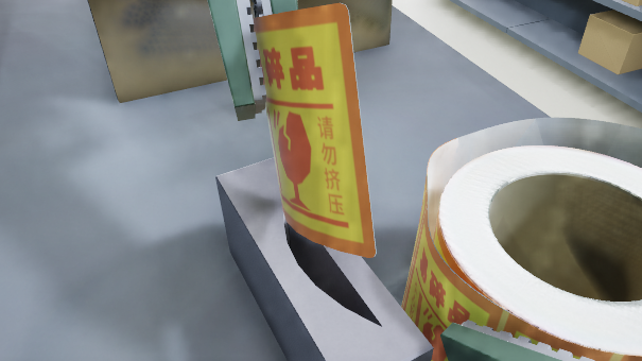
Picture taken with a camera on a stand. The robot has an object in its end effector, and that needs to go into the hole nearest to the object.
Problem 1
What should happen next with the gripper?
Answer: Tilt the object's top 5.3° right and 22.3° towards the camera, pivoting on its leading end. Move the object 0.6 mm away from the camera. Then push it straight in.
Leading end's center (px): x=309, y=227
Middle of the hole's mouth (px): x=312, y=258
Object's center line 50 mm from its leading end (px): x=278, y=23
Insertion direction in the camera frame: [0.02, 0.78, 0.62]
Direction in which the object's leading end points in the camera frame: [0.13, 0.95, 0.28]
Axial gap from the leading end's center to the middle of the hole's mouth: 12.0 mm
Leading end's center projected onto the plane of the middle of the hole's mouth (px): x=311, y=259
